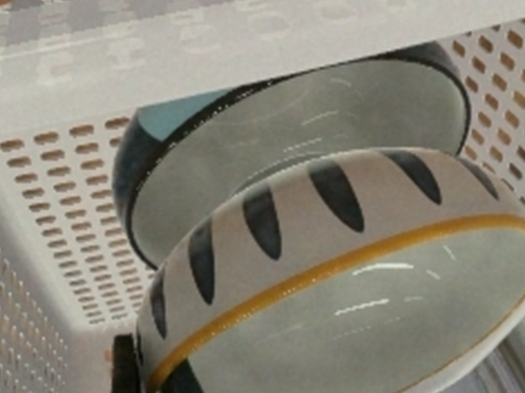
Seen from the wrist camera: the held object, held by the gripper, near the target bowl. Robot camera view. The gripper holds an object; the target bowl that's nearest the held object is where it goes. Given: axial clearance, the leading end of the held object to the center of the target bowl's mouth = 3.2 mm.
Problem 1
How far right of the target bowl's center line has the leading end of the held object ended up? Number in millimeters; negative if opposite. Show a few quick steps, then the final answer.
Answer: Leading end at (296, 209), target bowl at (310, 193)
Gap along the axis ≈ 3.2 mm
Pushed straight in, it lands at (292, 201)
Its miss has a component of 19.6 px left
Scale that way ≈ 3.24 px/mm
Offset = 19.6 / 3.24 = 6.0 mm
=> -6.0
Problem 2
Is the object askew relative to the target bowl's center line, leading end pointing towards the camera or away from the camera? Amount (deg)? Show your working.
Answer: If it were straight, the object would be seen about 61° from end-on
It's seen about 56° from end-on
Its back end leans 61 - 56 = 5° towards the camera, so its leading end points away from the camera
=> Away, 5°
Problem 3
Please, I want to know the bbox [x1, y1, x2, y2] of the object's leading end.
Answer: [214, 149, 373, 258]
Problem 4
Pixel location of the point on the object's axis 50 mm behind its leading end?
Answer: (358, 349)
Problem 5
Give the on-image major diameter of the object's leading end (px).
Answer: 169 px
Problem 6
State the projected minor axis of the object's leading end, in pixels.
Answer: 92 px
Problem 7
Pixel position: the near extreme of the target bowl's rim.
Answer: (265, 85)
